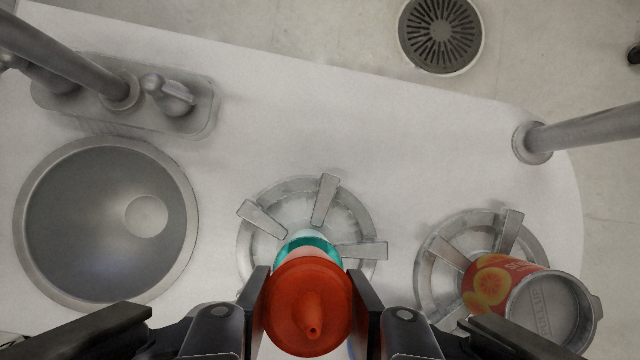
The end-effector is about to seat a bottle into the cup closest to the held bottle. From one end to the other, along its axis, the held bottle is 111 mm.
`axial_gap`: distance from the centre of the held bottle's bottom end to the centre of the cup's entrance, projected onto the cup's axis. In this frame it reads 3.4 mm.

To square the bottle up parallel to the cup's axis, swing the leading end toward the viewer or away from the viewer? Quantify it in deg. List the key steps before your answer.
Leading end at (307, 272)
50 mm back along its center line: (307, 287)
If it were straight, that would be at (307, 303)
The difference has a component of 16.1 px toward the viewer
At about 2.11 px/mm, that's 16.1 / 2.11 = 7.6 mm
Its tail end leans asin(7.6 / 50) = 9° that way, so its leading end points away from the viewer
Answer: 9° toward

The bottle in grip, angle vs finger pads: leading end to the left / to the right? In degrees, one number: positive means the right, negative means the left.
1

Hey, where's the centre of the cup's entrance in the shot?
(308, 271)

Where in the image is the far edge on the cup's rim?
(308, 306)

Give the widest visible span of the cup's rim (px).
69

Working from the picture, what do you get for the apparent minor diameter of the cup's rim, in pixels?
67

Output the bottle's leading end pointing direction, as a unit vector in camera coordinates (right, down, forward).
[-0.05, 0.18, 0.98]

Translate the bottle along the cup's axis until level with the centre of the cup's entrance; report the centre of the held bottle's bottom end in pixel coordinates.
(307, 270)
